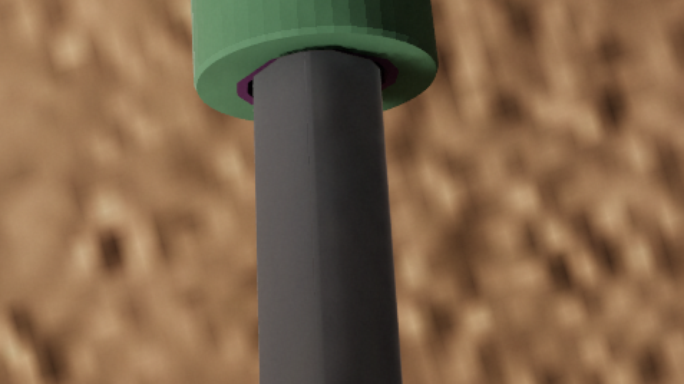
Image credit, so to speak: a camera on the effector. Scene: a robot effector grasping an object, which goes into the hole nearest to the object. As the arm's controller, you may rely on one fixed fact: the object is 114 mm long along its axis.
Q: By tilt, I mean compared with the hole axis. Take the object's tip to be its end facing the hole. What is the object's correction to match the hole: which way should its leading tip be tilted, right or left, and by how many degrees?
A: Left, 2 degrees
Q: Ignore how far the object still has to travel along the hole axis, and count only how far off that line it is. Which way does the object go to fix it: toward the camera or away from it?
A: Away from the camera, 3.2 mm.
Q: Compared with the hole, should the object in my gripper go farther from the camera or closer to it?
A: It should go farther from the camera.
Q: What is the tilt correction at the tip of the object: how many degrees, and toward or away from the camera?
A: 3° toward the camera
